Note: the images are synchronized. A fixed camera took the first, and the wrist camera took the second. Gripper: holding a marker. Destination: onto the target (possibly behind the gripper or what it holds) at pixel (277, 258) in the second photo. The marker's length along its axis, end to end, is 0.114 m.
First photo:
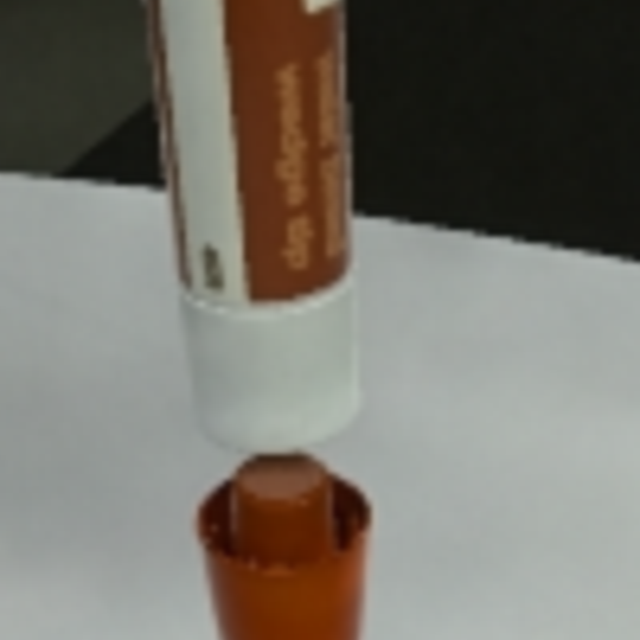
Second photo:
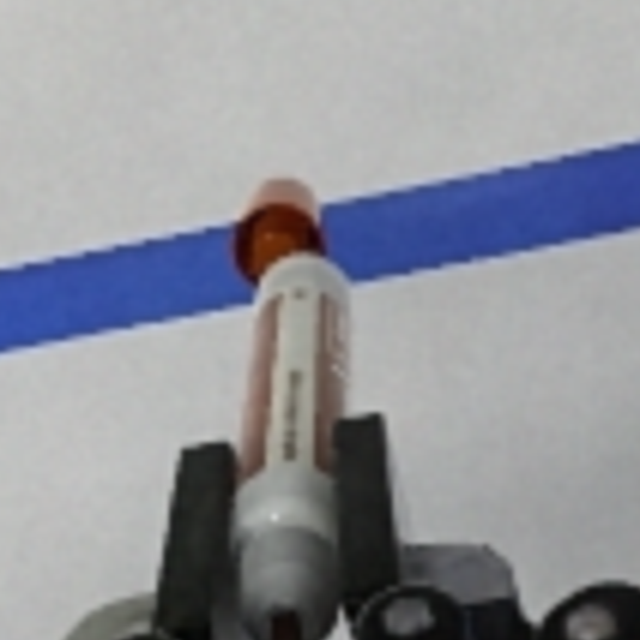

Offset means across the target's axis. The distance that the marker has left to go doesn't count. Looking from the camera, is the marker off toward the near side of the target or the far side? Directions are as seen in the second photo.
Far side

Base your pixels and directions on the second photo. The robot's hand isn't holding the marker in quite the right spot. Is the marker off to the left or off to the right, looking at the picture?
It's off to the right.

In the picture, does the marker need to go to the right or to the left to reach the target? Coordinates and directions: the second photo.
It needs to go to the left.
